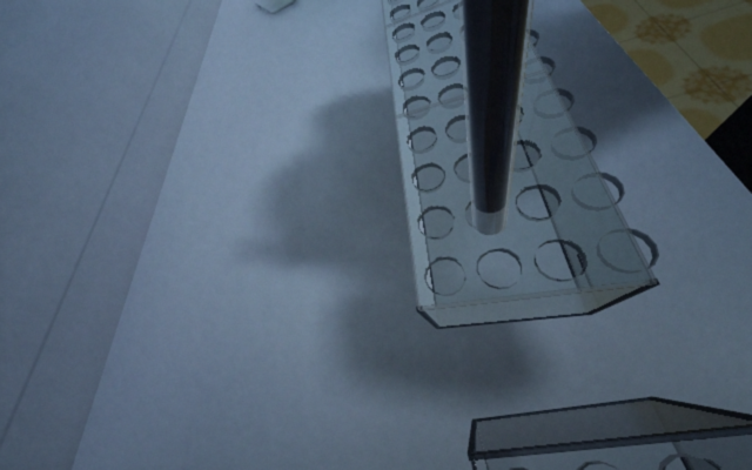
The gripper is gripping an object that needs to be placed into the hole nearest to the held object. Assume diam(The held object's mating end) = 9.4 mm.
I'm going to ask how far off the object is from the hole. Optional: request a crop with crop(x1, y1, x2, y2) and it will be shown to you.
crop(380, 150, 560, 330)
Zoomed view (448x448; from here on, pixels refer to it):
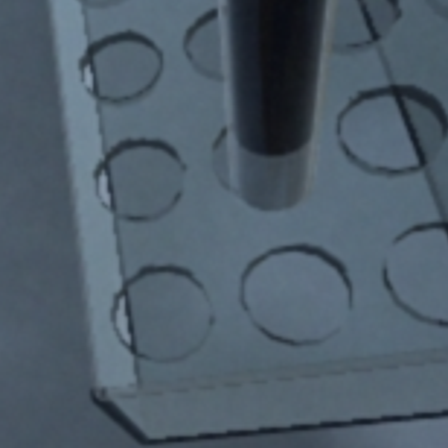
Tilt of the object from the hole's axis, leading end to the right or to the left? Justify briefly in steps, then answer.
Leading end at [271, 182]
20 mm back along its center line: [273, 75]
If it were straight, that would be at [279, 94]
The difference has a component of 6.5 px to the left
At about 10.98 px/mm, that's 6.5 / 10.98 = 0.6 mm
Its rear end leans asin(0.6 / 20) = 2° that way, so its leading end points to the right
Answer: Right
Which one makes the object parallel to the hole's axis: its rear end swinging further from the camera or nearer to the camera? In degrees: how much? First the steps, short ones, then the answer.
If it were straight, the object would be seen about 25° from end-on
It's seen about 32° from end-on
Its rear end leans 32 - 25 = 7° further from the camera, so its leading end points nearer to the camera
Answer: Nearer, 7°
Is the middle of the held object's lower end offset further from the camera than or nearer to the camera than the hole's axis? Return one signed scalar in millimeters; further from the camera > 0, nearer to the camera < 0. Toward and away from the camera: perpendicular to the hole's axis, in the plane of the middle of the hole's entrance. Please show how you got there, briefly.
Leading end at [271, 182], hole at [259, 153]
Gap along the axis ≈ 1.9 mm
Pushed straight in, it lands at [270, 188]
Its miss has a component of 34.8 px nearer to the camera
Scale that way ≈ 7.12 px/mm
Offset = 34.8 / 7.12 = 4.9 mm
Answer: -4.9
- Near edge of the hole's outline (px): [256, 195]
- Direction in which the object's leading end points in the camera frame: [0.32, 0.50, 0.81]
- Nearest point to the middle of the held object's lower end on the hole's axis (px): [260, 146]
